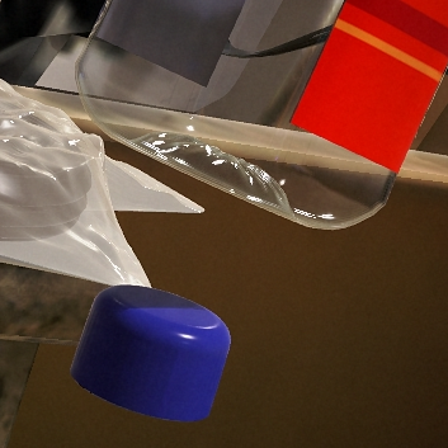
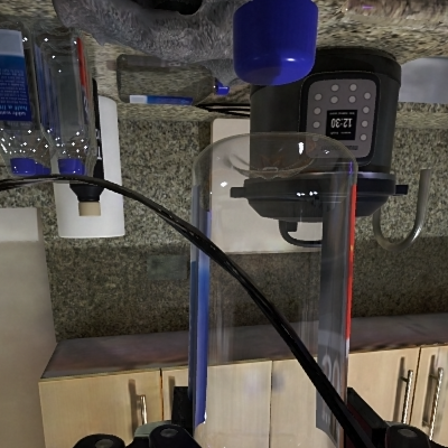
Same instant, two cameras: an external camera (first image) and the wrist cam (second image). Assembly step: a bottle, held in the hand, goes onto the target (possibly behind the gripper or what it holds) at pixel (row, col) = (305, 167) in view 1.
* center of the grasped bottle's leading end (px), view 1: (209, 182)
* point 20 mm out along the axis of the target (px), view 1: (196, 218)
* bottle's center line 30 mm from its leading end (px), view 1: (269, 51)
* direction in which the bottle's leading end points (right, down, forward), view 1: [-0.41, 0.91, 0.05]
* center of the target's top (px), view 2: (273, 76)
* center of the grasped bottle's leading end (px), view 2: (270, 155)
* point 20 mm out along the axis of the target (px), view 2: (271, 133)
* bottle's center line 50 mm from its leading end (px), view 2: (266, 279)
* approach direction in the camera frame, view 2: [-0.01, -0.96, -0.28]
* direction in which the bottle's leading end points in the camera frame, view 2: [0.02, -1.00, -0.06]
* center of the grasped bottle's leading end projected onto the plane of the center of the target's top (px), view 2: (273, 76)
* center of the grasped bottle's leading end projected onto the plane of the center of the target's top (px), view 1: (169, 305)
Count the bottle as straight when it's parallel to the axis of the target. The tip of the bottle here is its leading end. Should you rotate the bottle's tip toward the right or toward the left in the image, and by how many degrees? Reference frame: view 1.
Toward the right, 6°
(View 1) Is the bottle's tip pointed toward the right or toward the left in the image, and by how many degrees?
Toward the left, 6°
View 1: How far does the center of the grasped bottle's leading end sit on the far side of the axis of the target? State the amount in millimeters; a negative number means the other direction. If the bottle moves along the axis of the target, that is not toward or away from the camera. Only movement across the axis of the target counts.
0.7
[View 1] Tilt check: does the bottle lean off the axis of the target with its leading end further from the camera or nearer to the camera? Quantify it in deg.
nearer, 11°
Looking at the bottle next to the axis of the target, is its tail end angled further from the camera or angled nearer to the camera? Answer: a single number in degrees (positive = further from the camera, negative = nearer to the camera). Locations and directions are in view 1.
11
